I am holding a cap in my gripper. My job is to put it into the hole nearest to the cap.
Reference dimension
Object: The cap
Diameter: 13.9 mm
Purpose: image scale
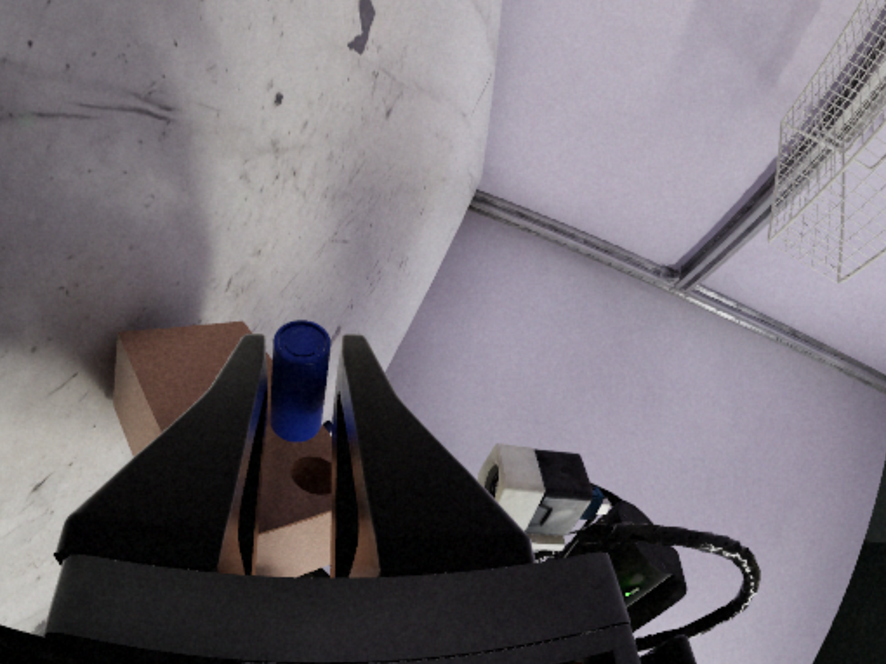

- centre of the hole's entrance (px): (315, 475)
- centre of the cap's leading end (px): (295, 420)
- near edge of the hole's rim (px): (309, 493)
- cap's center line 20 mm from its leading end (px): (299, 377)
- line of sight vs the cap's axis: 31°
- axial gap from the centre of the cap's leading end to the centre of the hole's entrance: 15 mm
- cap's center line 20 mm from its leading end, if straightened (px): (314, 363)
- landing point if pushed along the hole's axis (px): (283, 457)
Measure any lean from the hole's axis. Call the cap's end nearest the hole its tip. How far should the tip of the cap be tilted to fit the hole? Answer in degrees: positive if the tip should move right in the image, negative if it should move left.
-6°
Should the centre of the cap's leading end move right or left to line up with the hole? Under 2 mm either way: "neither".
right
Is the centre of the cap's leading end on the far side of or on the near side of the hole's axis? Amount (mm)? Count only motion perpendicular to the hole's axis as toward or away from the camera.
2 mm to the far side
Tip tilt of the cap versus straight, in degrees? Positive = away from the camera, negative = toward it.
+18°
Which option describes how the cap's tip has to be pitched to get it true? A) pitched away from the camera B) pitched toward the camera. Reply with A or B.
B
